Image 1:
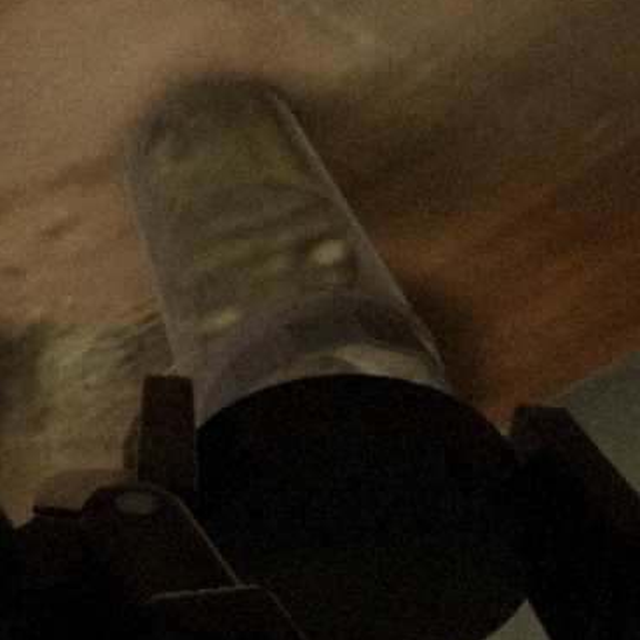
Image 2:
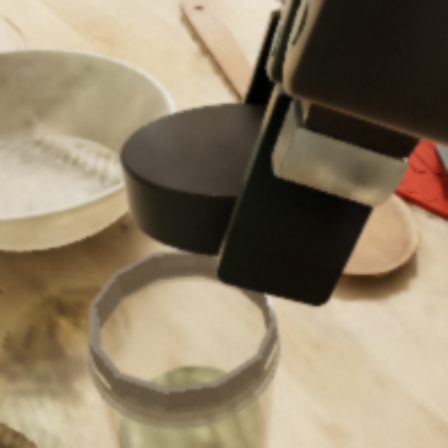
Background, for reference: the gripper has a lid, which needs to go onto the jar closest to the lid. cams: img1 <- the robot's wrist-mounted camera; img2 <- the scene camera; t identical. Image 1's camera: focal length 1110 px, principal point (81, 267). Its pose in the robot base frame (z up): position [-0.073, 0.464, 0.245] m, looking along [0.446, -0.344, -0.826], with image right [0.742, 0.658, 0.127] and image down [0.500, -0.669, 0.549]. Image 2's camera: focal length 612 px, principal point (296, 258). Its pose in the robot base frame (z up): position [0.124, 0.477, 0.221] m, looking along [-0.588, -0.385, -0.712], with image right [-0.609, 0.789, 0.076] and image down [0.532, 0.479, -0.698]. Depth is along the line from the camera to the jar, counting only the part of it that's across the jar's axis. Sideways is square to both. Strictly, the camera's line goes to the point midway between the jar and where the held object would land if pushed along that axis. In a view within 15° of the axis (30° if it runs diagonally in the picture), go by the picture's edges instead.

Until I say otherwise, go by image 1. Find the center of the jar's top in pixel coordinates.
(334, 440)
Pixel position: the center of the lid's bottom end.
(339, 501)
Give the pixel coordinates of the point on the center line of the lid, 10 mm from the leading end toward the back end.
(346, 556)
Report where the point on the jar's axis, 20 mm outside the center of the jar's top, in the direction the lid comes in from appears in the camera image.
(374, 525)
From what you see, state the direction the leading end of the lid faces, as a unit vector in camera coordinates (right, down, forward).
[0.09, -0.60, 0.79]
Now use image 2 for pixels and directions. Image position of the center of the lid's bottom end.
(247, 195)
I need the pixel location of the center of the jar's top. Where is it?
(183, 312)
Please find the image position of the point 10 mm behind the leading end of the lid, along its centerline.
(244, 153)
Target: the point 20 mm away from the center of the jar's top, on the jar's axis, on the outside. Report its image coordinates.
(178, 253)
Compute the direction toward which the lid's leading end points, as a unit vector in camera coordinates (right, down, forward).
[0.00, 0.84, 0.55]
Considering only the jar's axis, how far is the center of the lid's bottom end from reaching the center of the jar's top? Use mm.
27.8 mm
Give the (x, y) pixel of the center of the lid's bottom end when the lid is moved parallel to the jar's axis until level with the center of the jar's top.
(244, 280)
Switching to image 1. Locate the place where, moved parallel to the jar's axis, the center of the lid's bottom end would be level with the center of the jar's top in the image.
(286, 380)
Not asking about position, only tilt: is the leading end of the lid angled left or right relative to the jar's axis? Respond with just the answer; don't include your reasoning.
Right
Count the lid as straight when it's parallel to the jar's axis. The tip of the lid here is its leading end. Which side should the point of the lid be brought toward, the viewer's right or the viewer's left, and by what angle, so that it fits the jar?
The viewer's left, 12.8°
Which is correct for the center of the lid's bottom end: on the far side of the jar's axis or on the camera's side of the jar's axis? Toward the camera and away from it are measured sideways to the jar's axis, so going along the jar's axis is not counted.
Camera's side
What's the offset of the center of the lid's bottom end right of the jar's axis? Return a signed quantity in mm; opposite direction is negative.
-3.3
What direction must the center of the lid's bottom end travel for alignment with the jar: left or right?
Right
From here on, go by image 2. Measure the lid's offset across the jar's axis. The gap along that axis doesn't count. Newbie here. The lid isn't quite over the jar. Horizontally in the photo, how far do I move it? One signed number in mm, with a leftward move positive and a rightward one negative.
+14.9 mm
